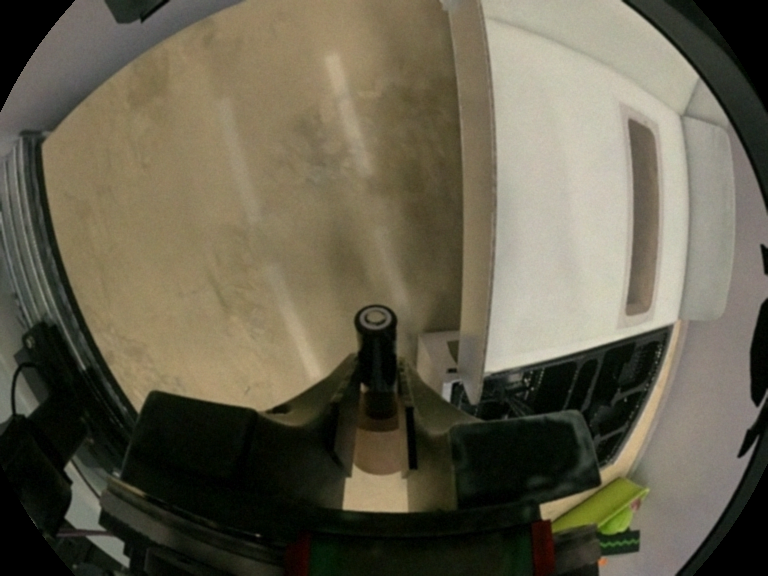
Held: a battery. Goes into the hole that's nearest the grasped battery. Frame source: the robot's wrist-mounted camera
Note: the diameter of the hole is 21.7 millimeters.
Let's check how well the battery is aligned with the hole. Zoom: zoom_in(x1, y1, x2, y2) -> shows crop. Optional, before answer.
zoom_in(280, 280, 450, 450)
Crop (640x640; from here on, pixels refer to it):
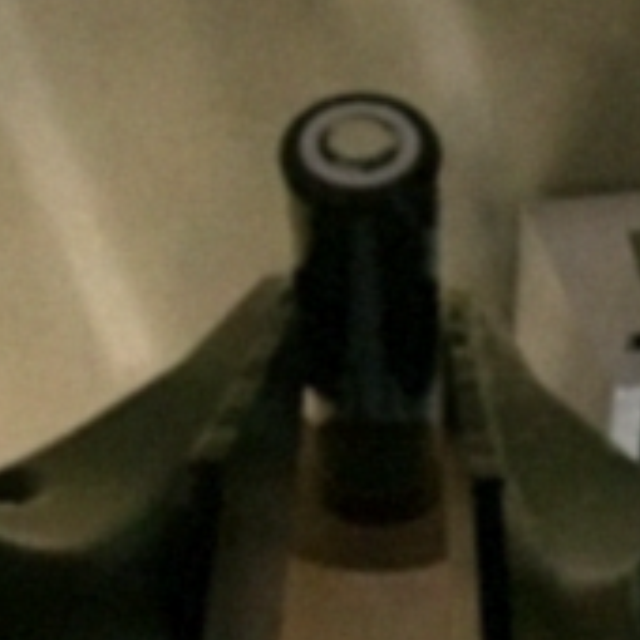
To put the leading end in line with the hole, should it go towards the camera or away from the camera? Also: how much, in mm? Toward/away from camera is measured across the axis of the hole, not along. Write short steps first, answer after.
Leading end at [375, 447], hole at [377, 480]
Gap along the axis ≈ 6.3 mm
Pushed straight in, it lands at [376, 478]
Its miss has a component of 2.6 px away from the camera
Scale that way ≈ 4.03 px/mm
Offset = 2.6 / 4.03 = 0.6 mm
Answer: towards, 0.6 mm
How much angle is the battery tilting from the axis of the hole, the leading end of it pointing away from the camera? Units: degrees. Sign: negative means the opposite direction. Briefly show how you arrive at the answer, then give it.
If it were straight, the battery would be seen about 51° from end-on
It's seen about 31° from end-on
Its back end leans 51 - 31 = 20° towards the camera, so its leading end points away from the camera
Answer: +20
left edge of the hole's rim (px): [308, 481]
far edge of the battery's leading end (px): [373, 398]
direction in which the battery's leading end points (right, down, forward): [0.01, 0.79, 0.61]
